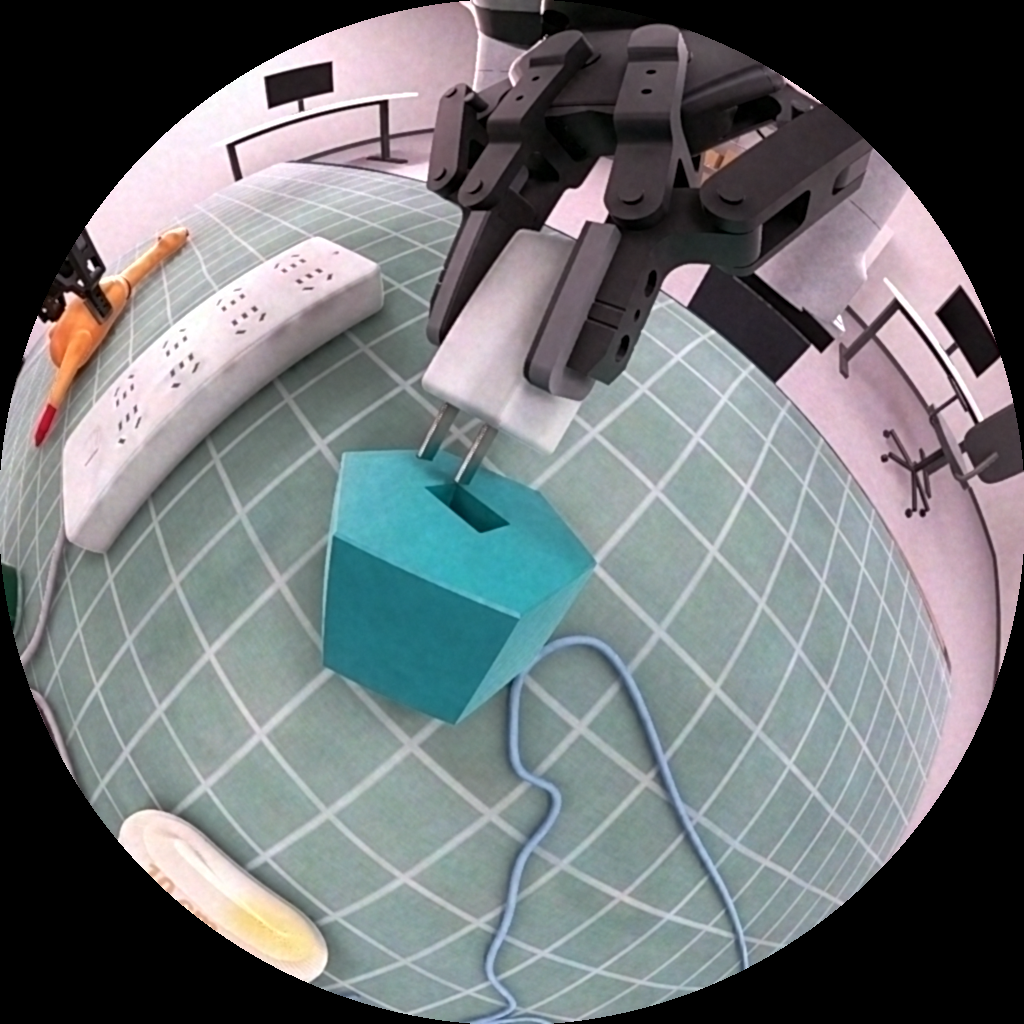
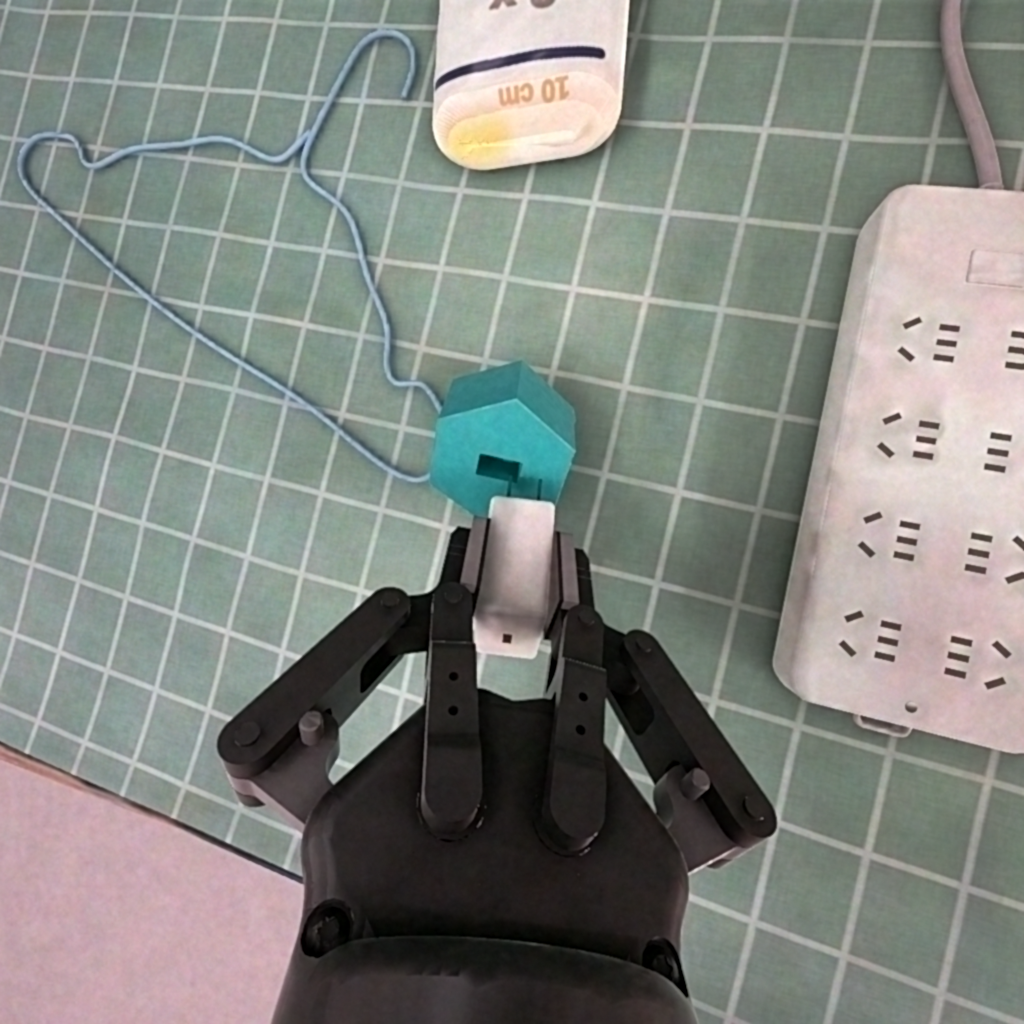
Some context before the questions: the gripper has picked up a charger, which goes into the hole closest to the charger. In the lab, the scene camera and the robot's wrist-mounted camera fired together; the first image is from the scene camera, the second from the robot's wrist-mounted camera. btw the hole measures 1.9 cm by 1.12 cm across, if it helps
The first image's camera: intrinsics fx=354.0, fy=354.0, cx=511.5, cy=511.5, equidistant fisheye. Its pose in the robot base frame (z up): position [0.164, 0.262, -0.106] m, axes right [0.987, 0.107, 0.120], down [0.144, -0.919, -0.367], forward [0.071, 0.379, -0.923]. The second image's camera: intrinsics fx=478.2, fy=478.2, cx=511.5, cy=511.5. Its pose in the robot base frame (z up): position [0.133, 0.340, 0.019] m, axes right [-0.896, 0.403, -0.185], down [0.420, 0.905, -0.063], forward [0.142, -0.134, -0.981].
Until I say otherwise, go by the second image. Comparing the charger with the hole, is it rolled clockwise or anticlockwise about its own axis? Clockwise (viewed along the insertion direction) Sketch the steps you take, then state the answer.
Across its leading end, its midline runs from [509, 479] to [541, 483]
Matched to the hole, that would run from [509, 477] to [541, 484]
So it's rolled about 8° anticlockwise
Answer: Anticlockwise
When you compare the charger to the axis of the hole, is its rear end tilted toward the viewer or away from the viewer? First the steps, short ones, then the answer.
Leading end at [525, 481]
50 mm back along its center line: [513, 584]
If it were straight, that would be at [518, 564]
The difference has a component of 23.6 px away from the viewer
At about 1.89 px/mm, that's 23.6 / 1.89 = 12.5 mm
Its rear end leans asin(12.5 / 50) = 14° that way, so its leading end points toward the viewer
Answer: Away
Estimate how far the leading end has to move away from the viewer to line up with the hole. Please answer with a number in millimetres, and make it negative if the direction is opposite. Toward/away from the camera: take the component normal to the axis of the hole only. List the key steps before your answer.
The second image: leading end at [525, 481], hole at [499, 468]
The first image: leading end at [441, 471], hole at [466, 505]
Let g be the gap along the axis, d the offset away from the second image's camera, and s the offset to the right in the second image
s ≈ 11.9 mm
In the second image it looks 3.5 mm out along the axis: 0.57 g + 0.82 d - 0.04 s = 3.5
In the first image it looks 5.7 mm out along the axis: 0.9 g + 0.38 d + 0.21 s = 5.7
Solving: g = 2.1 mm, d = 3.4 mm
Answer: -3.4
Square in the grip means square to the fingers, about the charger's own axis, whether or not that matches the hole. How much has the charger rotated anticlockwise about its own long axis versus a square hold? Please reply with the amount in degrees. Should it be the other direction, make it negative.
7
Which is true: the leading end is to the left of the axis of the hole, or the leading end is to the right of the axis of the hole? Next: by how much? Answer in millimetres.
11.9 mm right
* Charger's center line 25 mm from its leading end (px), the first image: [490, 381]
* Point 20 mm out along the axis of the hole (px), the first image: [498, 424]
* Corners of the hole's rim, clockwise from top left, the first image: [423, 486], [456, 482], [511, 524], [480, 533]
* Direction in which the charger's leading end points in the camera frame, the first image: [-0.49, 0.85, 0.18]
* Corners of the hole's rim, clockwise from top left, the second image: [479, 453], [523, 463], [517, 483], [475, 474]
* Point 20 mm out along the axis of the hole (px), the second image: [494, 497]
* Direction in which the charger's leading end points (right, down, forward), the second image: [0.10, -0.81, 0.58]
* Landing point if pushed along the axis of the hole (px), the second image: [525, 478]
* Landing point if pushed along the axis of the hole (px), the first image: [439, 478]
